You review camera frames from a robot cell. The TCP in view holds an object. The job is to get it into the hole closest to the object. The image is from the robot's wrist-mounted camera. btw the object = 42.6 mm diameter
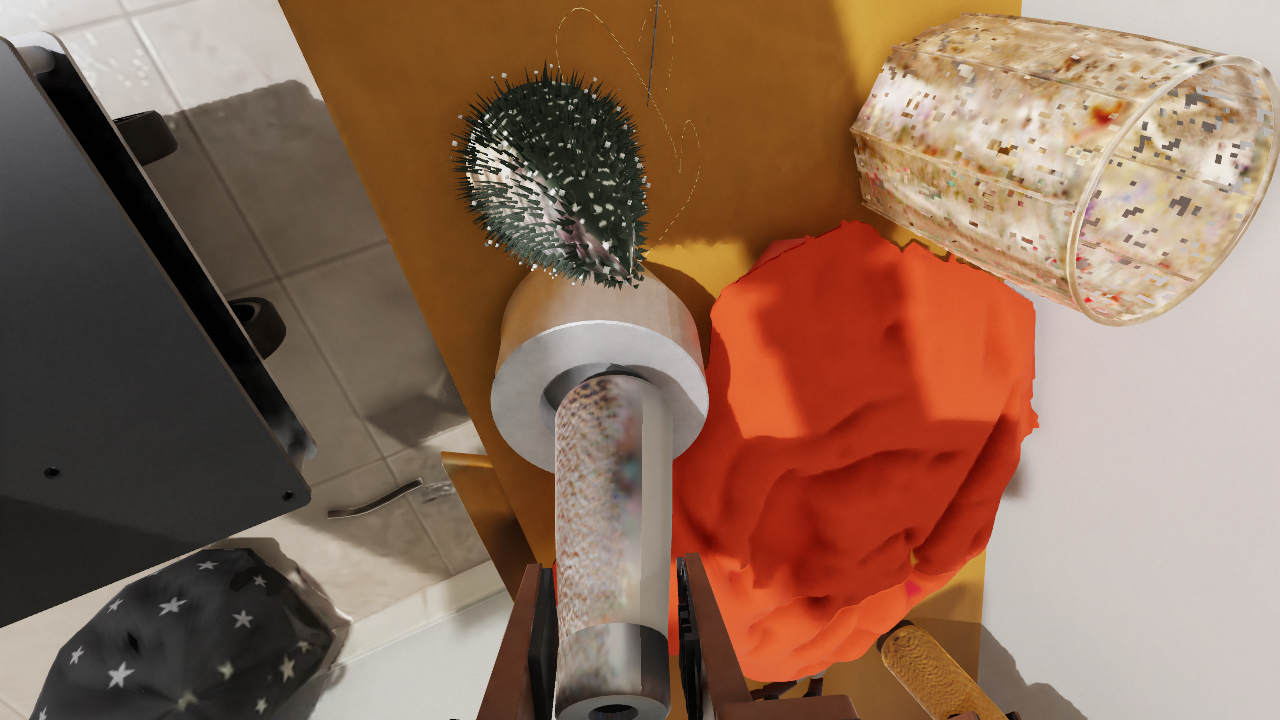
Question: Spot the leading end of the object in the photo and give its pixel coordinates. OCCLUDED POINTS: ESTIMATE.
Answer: (614, 400)
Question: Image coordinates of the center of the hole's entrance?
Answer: (600, 409)
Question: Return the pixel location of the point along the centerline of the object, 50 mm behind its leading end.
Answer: (614, 513)
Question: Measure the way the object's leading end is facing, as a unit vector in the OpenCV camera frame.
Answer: [-0.03, -0.68, 0.73]
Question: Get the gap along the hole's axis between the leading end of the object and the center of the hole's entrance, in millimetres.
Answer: 5.3 mm
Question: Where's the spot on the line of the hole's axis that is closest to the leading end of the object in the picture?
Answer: (600, 419)
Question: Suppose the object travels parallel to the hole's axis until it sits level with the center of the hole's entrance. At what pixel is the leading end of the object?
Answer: (614, 390)
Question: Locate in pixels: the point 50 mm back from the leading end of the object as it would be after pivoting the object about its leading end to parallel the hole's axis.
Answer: (615, 505)
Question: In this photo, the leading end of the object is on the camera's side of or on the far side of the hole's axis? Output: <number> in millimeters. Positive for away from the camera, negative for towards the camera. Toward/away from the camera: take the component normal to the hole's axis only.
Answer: -10.1
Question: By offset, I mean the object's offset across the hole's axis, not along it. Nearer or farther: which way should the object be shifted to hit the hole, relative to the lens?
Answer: Farther
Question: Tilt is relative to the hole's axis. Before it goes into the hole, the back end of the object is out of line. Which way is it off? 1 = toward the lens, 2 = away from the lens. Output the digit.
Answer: 2
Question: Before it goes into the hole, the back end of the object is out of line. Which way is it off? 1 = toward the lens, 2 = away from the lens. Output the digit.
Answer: 2
